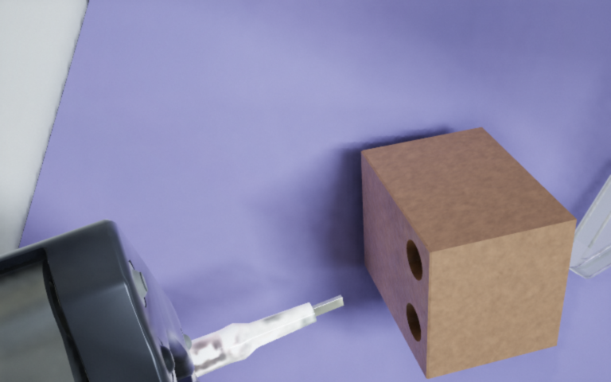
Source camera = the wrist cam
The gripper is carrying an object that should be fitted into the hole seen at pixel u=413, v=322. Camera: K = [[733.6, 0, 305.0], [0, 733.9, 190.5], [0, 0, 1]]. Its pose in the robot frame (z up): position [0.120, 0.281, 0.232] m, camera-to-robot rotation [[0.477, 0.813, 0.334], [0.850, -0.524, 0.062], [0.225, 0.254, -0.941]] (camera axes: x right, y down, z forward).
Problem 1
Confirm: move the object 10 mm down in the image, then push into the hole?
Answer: Not yet. Tilt the object's tail end 8.2° up in the image, pivoting on its leading end. Then make that move, and push it straight in.

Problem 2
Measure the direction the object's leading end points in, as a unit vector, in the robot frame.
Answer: [0.23, 0.97, -0.06]

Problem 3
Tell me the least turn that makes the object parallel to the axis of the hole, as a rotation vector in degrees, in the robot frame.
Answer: [3, -1, -8]

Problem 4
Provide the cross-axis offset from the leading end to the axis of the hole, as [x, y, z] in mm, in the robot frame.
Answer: [8.1, -3.1, 4.5]

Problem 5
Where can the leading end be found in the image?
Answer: [342, 300]

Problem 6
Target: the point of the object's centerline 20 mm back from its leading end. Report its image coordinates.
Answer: [270, 328]

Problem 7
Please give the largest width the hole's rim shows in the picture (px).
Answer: 41

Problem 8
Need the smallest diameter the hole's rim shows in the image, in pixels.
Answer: 11

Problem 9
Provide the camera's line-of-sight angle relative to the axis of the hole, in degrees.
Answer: 73.9

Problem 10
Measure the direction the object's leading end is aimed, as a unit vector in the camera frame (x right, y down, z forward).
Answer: [0.92, -0.33, 0.19]

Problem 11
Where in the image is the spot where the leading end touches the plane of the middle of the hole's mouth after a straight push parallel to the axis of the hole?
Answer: [404, 285]

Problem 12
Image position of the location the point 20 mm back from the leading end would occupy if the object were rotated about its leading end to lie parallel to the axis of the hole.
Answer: [267, 317]

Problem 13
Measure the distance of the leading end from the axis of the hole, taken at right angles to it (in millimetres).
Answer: 10
